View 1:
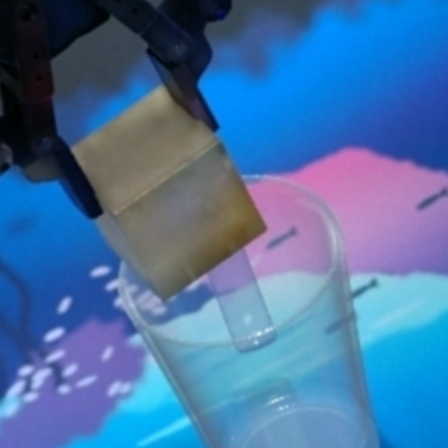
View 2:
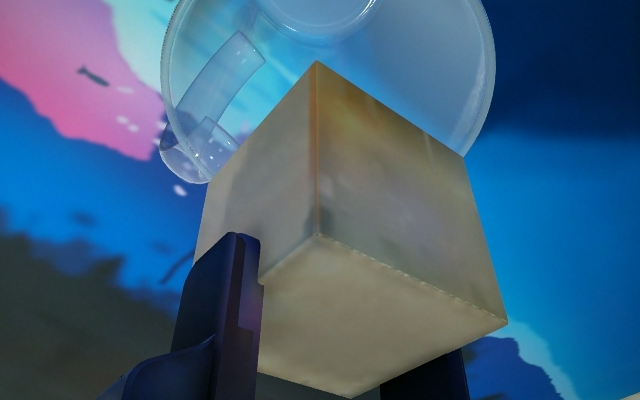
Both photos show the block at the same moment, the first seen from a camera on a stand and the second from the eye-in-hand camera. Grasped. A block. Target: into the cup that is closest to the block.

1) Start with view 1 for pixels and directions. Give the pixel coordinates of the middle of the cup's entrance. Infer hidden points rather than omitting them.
[228, 258]
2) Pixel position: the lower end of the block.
[186, 237]
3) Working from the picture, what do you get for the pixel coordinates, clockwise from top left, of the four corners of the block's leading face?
[106, 244], [209, 173], [269, 230], [163, 304]
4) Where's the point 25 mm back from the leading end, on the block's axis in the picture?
[163, 193]
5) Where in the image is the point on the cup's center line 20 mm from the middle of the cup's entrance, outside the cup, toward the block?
[216, 223]
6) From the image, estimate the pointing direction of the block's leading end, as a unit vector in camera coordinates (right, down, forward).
[0.40, 0.67, 0.62]
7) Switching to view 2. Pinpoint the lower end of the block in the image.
[332, 169]
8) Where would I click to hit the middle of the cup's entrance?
[328, 102]
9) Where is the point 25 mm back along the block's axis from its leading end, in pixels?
[335, 241]
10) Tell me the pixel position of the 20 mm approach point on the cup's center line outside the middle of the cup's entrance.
[331, 143]
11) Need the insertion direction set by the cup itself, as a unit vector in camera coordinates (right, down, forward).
[-0.02, -0.64, 0.77]
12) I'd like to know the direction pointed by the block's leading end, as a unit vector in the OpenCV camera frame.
[-0.01, -0.74, 0.67]
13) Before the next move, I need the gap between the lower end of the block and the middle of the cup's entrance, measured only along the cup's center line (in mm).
10.5
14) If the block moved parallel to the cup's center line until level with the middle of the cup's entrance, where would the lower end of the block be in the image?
[331, 148]
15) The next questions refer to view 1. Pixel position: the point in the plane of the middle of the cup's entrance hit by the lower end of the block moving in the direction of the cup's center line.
[193, 255]
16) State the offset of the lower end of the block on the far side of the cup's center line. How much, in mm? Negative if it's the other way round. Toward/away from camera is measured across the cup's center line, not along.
8.2
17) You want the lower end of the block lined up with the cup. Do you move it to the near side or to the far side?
Near side
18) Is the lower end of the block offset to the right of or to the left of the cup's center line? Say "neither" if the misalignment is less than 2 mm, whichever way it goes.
Left
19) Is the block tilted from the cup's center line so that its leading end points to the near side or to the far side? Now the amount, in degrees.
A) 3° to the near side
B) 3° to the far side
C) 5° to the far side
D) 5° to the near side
D
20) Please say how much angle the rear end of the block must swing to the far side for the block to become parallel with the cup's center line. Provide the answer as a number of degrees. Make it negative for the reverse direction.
-5
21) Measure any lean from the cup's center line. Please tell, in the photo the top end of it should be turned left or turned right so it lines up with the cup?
right
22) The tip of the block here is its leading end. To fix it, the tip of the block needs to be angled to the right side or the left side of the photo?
It needs to be angled to the left side.
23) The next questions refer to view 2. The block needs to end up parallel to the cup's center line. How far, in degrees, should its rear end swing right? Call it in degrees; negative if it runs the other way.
1
